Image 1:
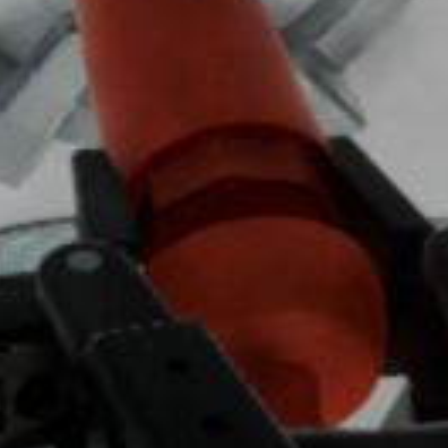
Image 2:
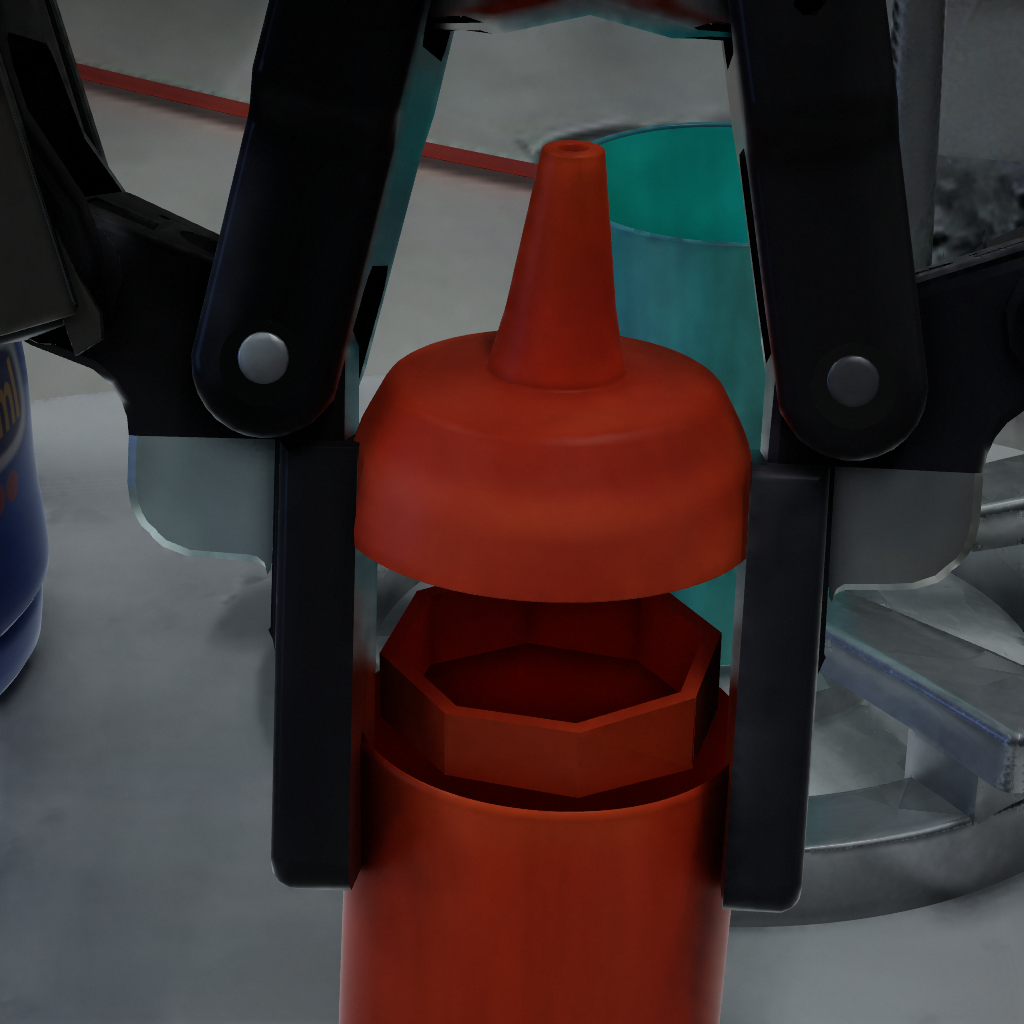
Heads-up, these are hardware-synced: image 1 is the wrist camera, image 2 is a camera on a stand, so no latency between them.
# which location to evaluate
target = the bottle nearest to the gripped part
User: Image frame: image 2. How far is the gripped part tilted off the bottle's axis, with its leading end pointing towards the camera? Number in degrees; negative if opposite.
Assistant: 5
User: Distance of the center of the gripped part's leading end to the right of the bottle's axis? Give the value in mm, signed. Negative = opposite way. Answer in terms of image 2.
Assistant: -0.6
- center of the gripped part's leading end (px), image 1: (249, 309)
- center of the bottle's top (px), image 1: (237, 244)
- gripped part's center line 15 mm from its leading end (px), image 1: (272, 399)
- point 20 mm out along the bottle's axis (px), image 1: (265, 360)
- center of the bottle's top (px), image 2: (553, 642)
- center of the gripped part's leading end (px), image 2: (549, 523)
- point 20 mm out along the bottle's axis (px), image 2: (557, 432)
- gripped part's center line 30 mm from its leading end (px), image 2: (557, 177)
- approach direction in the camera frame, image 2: [-0.01, 0.89, 0.46]
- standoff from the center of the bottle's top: 11.6 mm
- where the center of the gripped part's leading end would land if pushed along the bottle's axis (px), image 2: (546, 643)
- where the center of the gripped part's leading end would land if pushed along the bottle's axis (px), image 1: (233, 244)
